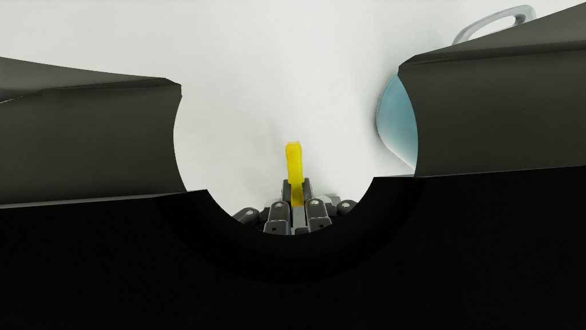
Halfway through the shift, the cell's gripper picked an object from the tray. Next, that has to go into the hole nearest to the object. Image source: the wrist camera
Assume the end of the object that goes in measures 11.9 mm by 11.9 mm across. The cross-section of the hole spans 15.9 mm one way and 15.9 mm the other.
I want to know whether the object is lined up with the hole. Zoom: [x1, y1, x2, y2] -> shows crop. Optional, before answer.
[220, 120, 360, 260]
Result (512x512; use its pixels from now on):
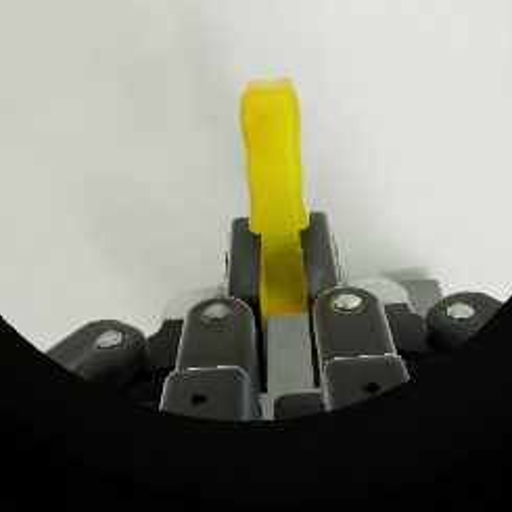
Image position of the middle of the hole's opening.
(305, 413)
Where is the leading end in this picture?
(286, 305)
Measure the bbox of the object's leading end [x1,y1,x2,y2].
[261, 291, 309, 320]
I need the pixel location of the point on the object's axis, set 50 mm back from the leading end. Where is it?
(269, 99)
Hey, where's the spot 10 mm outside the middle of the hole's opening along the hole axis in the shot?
(302, 381)
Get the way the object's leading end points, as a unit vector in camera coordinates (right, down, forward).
[0.08, 0.91, 0.40]
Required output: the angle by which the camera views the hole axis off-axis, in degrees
50°
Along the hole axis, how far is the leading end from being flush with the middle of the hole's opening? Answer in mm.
34.5 mm
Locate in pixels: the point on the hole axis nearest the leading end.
(296, 296)
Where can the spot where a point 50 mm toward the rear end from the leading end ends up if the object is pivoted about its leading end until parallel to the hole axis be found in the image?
(268, 99)
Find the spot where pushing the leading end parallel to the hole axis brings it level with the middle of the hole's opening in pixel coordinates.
(296, 424)
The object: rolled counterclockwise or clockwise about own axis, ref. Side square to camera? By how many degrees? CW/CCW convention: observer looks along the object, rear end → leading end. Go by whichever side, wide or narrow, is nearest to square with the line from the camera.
clockwise, 4°
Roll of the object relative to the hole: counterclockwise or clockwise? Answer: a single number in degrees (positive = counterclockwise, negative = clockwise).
-1
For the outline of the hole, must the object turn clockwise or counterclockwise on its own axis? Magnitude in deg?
counterclockwise, 1°
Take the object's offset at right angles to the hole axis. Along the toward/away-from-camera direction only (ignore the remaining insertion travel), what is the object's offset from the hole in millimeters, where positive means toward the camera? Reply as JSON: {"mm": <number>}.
{"mm": 3.5}
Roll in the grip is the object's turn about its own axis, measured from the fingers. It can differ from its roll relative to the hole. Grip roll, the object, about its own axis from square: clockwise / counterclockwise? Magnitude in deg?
clockwise, 3°
